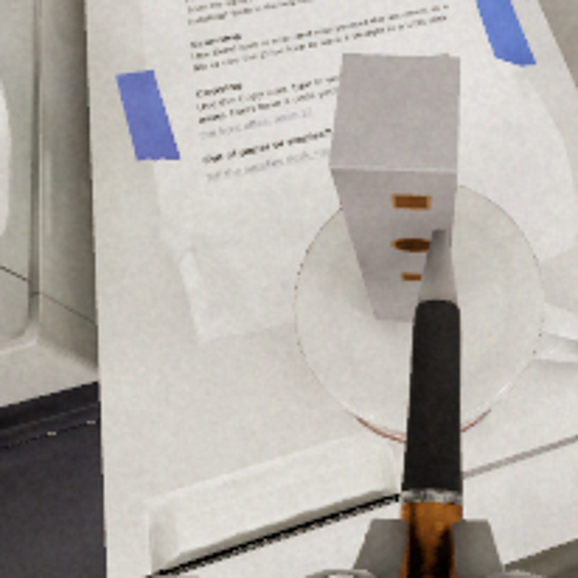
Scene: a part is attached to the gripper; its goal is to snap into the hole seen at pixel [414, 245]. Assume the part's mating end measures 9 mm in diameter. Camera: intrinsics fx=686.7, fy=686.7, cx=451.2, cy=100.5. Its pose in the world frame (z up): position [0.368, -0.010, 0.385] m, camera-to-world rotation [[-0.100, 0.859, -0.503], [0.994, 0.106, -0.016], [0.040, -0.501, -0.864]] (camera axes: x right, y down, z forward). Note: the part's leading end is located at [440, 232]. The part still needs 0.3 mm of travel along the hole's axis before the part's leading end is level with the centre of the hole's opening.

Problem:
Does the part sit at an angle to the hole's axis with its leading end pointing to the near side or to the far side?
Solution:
far side

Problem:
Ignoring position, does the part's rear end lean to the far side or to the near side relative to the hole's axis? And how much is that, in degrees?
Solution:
6.7° to the near side

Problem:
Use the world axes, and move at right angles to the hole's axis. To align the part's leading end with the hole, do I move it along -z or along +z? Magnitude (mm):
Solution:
11.3 mm -z

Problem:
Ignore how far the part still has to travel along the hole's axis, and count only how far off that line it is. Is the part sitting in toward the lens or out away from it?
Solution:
in

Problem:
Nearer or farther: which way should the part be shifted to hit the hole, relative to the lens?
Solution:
Farther

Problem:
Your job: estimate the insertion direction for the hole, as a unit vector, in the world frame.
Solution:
[-1.00, -0.07, 0.00]

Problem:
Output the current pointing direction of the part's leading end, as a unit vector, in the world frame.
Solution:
[-0.99, -0.07, -0.12]
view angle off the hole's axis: 71.8°
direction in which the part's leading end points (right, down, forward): [0.02, -0.80, 0.60]
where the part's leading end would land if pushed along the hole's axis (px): [440, 230]
